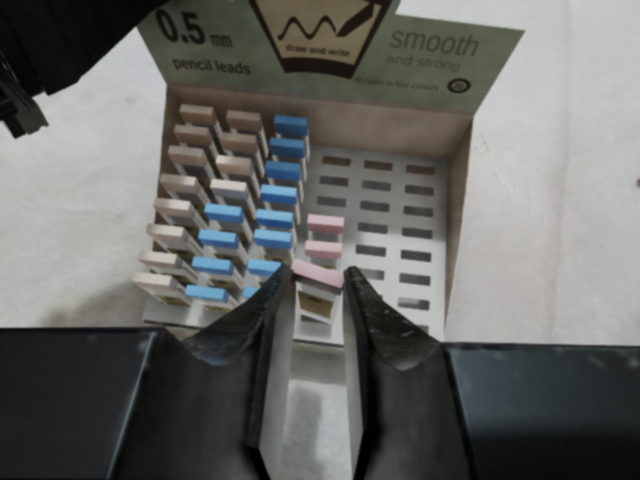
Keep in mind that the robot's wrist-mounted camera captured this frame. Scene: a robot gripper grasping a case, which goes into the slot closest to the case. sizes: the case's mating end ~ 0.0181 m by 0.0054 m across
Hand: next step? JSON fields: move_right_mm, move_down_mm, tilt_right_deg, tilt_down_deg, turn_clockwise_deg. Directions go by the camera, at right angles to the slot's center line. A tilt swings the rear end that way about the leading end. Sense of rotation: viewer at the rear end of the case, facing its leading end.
{"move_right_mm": -0.1, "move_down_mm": -3.2, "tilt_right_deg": -1, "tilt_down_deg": 0, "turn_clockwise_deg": -12}
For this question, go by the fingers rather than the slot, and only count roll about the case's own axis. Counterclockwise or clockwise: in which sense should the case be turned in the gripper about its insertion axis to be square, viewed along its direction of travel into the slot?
Counterclockwise
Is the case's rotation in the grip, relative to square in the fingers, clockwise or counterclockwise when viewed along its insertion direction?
Clockwise
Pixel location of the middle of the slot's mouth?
[317, 317]
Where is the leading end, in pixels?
[316, 314]
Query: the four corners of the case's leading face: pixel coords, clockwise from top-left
[301, 302], [336, 314], [332, 325], [297, 313]
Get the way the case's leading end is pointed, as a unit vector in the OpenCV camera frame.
[-0.01, 0.34, 0.94]
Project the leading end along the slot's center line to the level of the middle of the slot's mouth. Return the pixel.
[317, 323]
